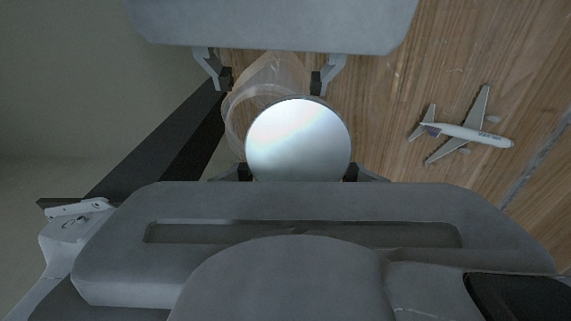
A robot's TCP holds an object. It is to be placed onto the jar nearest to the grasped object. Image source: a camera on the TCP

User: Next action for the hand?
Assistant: Swing the object's rear end 13° away from the viewer, pivoting on its leading end. Shift the object 26.8 mm to the left and 3.3 mm away from the viewer. Then push it straight on.
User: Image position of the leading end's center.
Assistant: (297, 146)
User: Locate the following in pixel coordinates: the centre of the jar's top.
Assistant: (267, 135)
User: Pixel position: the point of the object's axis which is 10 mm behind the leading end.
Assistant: (297, 151)
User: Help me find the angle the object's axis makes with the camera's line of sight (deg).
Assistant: 20°
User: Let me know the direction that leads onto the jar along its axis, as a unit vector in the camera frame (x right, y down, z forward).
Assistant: [0.05, -0.60, 0.80]
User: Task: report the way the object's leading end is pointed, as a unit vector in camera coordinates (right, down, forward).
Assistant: [0.05, -0.40, 0.92]
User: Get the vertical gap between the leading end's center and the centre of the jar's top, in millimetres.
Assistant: 18.2 mm
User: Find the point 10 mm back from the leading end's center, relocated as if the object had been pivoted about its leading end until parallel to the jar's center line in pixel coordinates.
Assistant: (297, 153)
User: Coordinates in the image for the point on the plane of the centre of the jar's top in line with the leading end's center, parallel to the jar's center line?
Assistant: (297, 135)
